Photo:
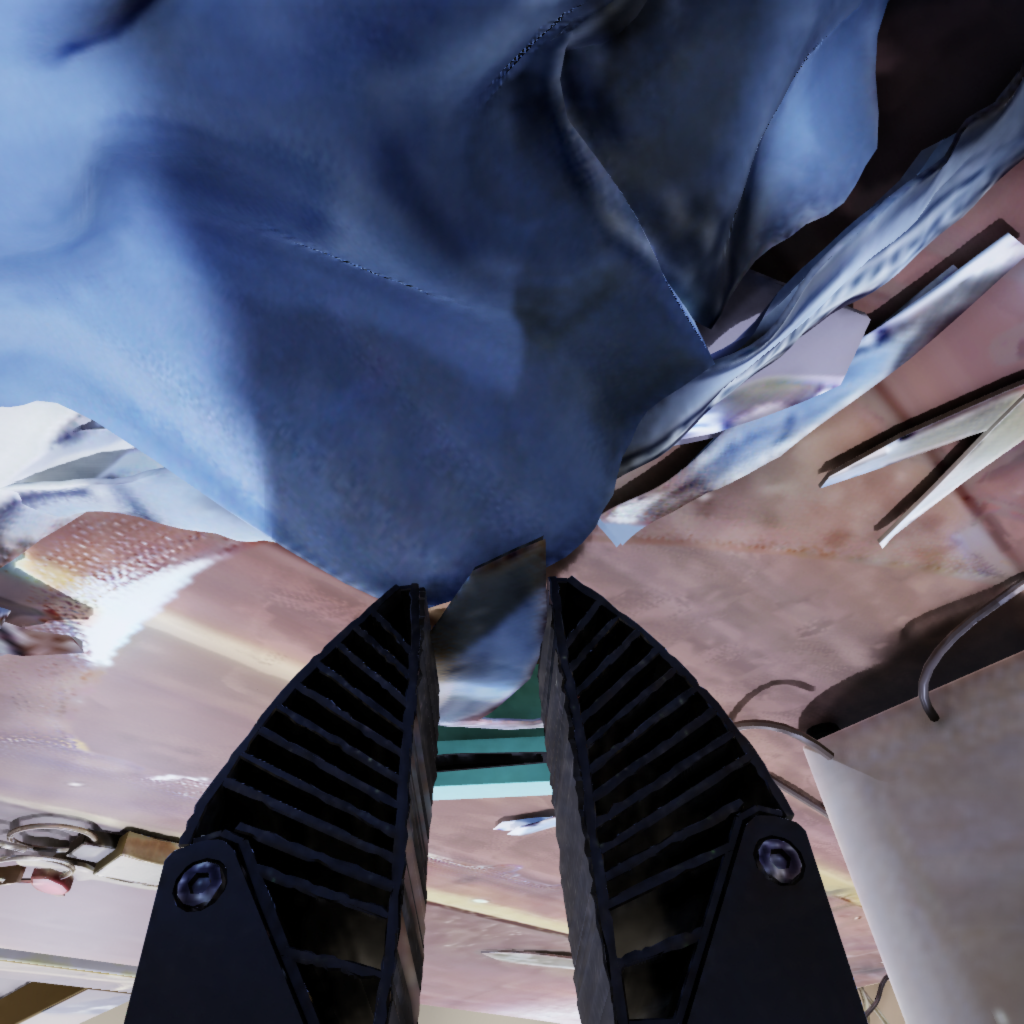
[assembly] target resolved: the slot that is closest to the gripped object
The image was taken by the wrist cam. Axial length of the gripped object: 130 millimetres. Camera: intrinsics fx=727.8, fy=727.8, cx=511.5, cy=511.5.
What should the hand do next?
Shift the gripped object 14.1 mm to the left and 9.0 mm toward the bottom of the picture. Then slide it straight in.

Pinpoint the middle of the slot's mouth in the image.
(469, 760)

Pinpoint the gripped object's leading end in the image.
(518, 727)

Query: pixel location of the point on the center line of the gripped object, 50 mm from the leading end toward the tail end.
(518, 688)

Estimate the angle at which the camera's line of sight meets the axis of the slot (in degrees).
10°

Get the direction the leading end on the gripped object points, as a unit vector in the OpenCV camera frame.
[0.01, 0.44, 0.90]

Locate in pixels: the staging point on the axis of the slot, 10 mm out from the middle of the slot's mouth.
(466, 754)

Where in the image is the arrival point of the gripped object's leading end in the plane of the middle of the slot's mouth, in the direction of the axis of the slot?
(518, 728)
